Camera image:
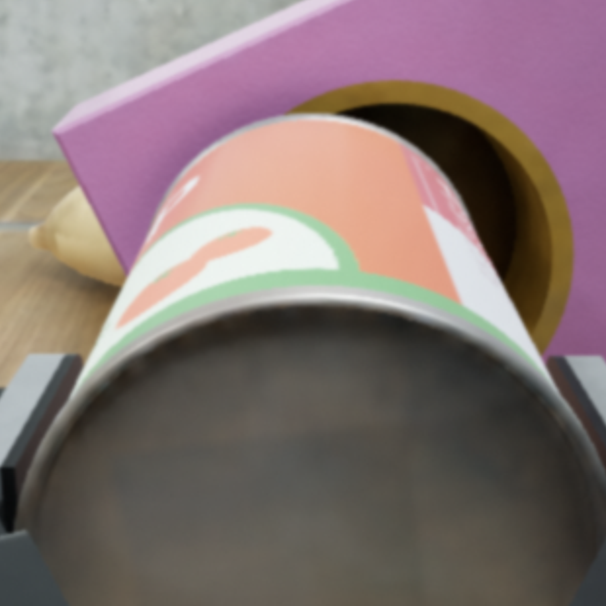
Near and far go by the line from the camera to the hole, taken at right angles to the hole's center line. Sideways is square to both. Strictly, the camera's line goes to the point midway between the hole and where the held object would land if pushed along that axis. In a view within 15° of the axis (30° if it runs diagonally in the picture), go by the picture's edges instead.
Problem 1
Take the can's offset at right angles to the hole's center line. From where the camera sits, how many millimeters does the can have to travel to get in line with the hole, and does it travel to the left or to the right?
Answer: 15 mm, to the right
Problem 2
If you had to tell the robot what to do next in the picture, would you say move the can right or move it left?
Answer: I'd say move it right.
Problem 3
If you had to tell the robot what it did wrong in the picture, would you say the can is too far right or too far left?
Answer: I'd say it's too far left.
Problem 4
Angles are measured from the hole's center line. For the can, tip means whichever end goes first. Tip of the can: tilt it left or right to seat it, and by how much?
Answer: Left by 4°
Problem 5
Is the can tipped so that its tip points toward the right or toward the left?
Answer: Its tip points toward the right.
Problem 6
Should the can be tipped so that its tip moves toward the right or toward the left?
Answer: Its tip should move toward the left.
